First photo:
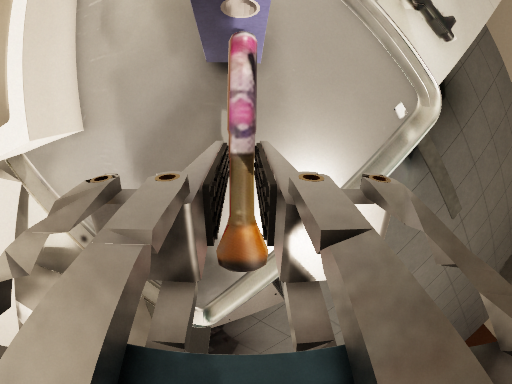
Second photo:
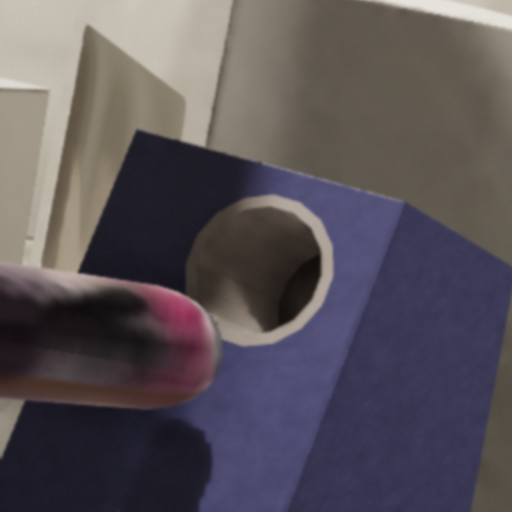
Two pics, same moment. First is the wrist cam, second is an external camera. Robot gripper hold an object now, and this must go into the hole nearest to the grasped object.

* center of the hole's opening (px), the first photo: [240, 7]
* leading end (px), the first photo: [243, 35]
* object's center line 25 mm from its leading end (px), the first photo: [242, 73]
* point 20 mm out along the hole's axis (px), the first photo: [238, 33]
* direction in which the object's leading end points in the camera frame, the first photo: [0.01, -0.98, -0.19]
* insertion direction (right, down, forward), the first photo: [0.03, -1.00, -0.02]
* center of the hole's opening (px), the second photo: [258, 269]
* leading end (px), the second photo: [178, 350]
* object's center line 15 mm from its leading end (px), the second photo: [93, 340]
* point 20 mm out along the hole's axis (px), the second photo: [160, 220]
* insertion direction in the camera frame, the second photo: [0.43, 0.33, 0.84]
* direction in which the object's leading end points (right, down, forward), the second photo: [0.45, 0.16, 0.88]
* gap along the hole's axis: 11.4 mm
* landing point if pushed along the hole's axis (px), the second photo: [234, 373]
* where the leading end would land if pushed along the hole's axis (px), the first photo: [244, 21]

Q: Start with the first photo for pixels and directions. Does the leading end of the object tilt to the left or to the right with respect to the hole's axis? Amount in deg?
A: 2.1 degrees left

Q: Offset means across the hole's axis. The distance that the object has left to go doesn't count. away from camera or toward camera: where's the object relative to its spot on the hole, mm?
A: away from camera, 12.7 mm

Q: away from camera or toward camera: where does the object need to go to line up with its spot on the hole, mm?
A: toward camera, 12.7 mm

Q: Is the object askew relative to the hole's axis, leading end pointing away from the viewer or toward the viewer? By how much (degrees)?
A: 10.1 degrees toward

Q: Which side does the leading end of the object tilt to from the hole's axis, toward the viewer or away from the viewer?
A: toward
